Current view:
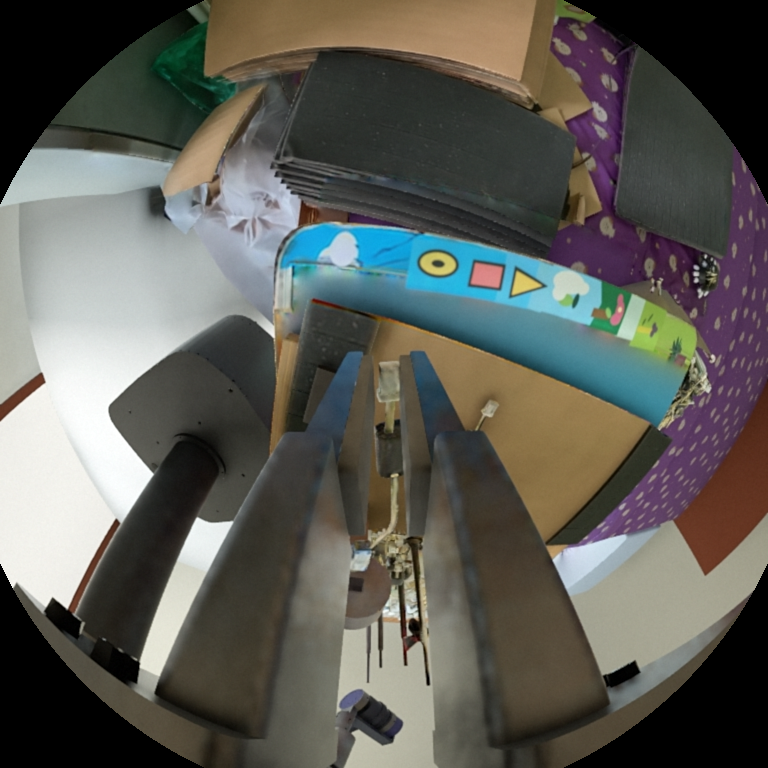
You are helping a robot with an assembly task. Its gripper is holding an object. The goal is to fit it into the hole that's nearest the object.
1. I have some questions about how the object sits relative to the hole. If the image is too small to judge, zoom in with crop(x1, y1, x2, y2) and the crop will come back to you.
crop(300, 510, 400, 610)
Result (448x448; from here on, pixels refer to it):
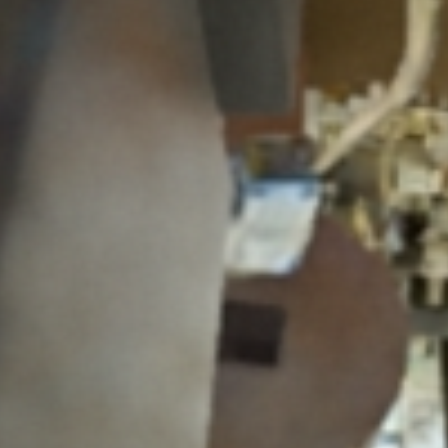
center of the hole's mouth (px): (240, 332)
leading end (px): (254, 248)
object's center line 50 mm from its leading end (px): (292, 75)
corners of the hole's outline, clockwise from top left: (199, 295), (288, 306), (283, 369), (191, 358)
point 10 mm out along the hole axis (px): (245, 310)
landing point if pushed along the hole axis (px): (242, 314)
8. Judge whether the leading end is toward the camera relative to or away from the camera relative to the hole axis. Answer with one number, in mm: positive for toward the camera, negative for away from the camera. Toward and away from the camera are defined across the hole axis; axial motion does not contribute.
-3.4
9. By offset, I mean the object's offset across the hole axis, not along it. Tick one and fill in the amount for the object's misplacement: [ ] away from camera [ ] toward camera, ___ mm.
Away from camera, 3.4 mm
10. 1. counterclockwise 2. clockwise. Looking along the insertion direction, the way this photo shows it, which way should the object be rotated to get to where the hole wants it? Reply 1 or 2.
2
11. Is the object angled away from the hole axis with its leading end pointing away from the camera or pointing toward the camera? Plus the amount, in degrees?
0 degrees
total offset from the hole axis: 3.4 mm
